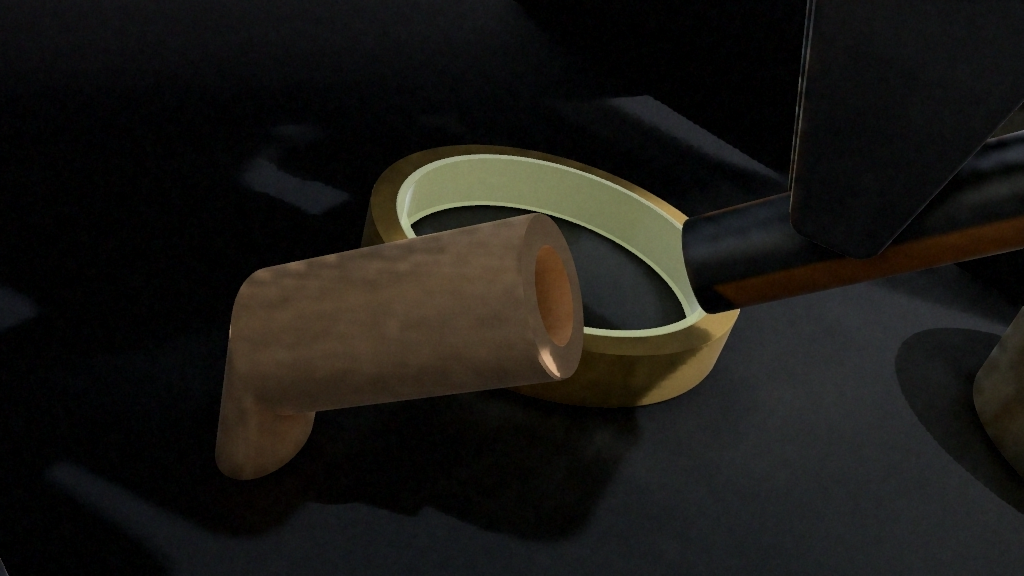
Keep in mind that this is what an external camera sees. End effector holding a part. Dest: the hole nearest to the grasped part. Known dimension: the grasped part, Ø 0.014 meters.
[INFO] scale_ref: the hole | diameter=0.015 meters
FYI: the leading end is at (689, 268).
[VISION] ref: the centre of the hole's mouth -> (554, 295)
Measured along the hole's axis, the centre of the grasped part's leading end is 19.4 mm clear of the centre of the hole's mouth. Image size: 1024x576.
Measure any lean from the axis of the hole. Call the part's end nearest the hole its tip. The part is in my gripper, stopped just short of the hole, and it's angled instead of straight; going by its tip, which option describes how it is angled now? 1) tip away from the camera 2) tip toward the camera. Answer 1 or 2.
1

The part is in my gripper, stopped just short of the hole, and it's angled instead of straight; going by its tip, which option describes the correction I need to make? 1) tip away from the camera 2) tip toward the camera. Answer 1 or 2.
2

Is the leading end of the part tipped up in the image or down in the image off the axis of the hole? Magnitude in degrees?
3.8 deg down

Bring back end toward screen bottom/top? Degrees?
Toward screen bottom, 3.8°

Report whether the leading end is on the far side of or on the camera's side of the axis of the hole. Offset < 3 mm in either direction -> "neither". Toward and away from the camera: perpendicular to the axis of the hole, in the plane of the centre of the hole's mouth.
far side

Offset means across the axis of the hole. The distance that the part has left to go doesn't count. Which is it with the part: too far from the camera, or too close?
Too far from the camera, 4 mm.

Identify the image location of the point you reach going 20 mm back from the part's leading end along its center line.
(832, 234)

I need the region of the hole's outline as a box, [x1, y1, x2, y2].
[534, 245, 573, 345]

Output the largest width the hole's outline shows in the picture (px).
102

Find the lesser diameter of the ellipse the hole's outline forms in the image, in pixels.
35

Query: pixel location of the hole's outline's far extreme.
(571, 292)

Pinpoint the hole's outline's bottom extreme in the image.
(563, 346)

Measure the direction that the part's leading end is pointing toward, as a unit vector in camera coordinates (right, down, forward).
[-0.87, 0.22, 0.43]

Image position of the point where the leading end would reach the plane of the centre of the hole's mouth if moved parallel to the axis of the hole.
(562, 289)

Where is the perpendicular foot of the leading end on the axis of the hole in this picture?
(684, 274)

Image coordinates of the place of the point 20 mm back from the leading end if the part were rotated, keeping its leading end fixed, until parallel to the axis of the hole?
(835, 244)

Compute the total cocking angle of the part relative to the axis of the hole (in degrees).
5.1
